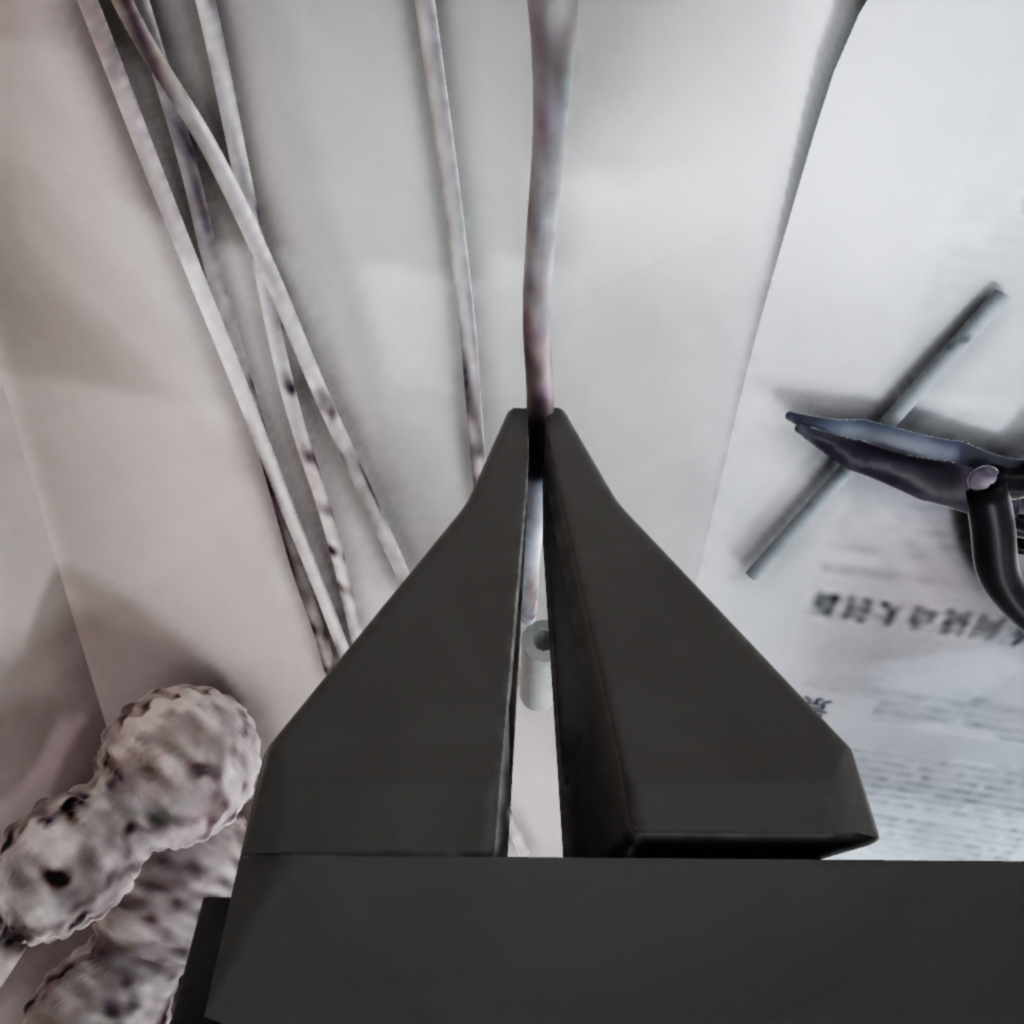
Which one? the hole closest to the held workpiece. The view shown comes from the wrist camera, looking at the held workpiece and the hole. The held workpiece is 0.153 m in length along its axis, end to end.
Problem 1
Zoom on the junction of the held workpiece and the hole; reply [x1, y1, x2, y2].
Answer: [500, 580, 600, 680]
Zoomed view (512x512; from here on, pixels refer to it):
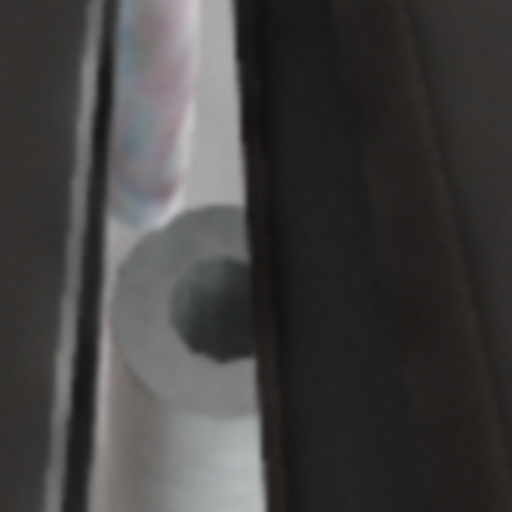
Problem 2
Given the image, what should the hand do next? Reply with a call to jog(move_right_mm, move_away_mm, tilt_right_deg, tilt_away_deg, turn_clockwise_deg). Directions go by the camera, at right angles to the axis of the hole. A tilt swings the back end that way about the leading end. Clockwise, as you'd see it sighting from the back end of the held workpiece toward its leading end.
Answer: jog(5.3, -5.6, 1, 0, 0)
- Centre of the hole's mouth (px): (226, 309)
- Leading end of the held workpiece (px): (141, 193)
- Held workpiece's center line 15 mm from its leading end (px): (144, 65)
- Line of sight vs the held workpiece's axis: 26.1°
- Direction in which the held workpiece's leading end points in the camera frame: [0.01, 0.59, 0.81]
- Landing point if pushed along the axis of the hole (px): (140, 209)
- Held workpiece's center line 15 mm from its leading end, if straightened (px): (148, 68)
